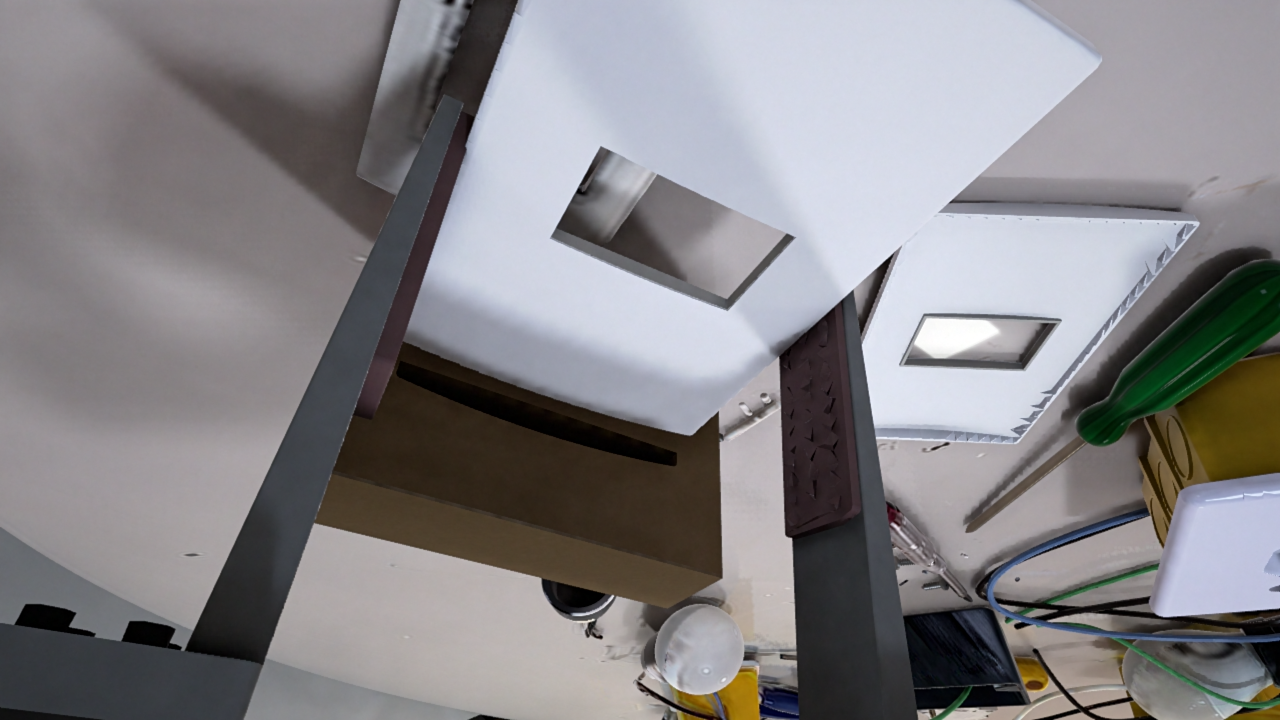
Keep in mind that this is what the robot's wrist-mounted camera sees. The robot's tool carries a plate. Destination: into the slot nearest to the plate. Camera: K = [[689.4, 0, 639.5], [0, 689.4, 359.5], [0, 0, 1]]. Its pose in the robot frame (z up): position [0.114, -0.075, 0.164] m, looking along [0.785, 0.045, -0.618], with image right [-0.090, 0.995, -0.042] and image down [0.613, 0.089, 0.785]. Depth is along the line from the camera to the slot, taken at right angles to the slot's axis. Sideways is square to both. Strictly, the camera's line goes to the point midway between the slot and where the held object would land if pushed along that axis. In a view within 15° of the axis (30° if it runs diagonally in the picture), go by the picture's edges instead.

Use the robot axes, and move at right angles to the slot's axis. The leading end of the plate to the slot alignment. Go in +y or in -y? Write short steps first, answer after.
Move right ≈ 3.7 mm, along [0.36, 0.83, 0.42]
Move away from the camera ≈ 1.8 mm, along [0.17, 0.39, -0.91]
y: 3.7 × 0.83 + 1.8 × 0.39 = 3.8 mm
=> +y
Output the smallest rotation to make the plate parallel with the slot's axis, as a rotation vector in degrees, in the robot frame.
[0, 0, -1]
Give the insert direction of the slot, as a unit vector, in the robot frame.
[0.92, -0.40, 0.00]
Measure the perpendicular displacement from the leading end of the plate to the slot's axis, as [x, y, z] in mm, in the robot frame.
[1.6, 3.8, -0.1]
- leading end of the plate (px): [554, 389]
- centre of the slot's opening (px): [547, 421]
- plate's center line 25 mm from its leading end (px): [595, 333]
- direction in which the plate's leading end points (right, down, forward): [-0.46, 0.54, 0.71]
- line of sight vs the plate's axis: 39°
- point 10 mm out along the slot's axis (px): [561, 404]
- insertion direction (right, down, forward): [-0.48, 0.53, 0.70]
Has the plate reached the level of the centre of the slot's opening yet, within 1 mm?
no
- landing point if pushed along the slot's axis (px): [532, 417]
